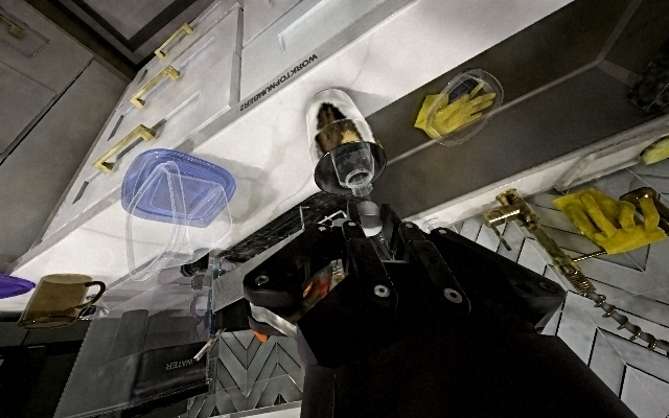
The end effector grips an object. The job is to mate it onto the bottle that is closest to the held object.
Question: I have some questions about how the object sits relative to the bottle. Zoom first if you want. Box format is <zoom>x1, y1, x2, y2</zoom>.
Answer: <zoom>300, 150, 410, 260</zoom>
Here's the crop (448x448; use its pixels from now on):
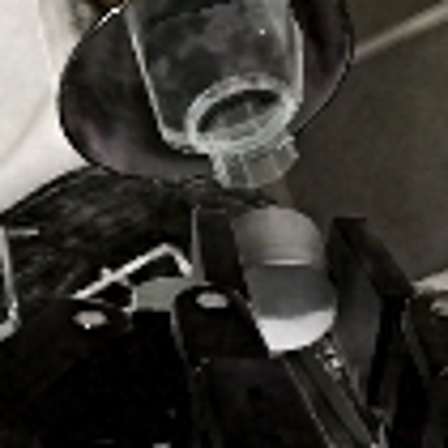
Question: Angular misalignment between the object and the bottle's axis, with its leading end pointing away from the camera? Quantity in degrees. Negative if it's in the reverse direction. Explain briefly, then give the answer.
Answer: If it were straight, the object would be seen about 62° from end-on
It's seen about 39° from end-on
Its back end leans 62 - 39 = 23° toward the camera, so its leading end points away from the camera
So: 23
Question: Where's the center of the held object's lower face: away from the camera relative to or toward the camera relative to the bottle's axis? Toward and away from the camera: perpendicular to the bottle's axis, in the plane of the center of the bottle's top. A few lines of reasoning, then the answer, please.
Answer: Leading end at x=267, y=250, bottle at x=257, y=164
Gap along the axis ≈ 15.8 mm
Pushed straight on, it lands at x=246, y=191
Its miss has a component of 20.9 px away from the camera
Scale that way ≈ 2.51 px/mm
Offset = 20.9 / 2.51 = 8.3 mm
So: away
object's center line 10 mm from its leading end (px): x=274, y=281
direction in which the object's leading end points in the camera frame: [0.00, -0.60, 0.80]
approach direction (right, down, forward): [-0.22, -0.83, 0.52]
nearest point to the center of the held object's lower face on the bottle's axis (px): x=280, y=226
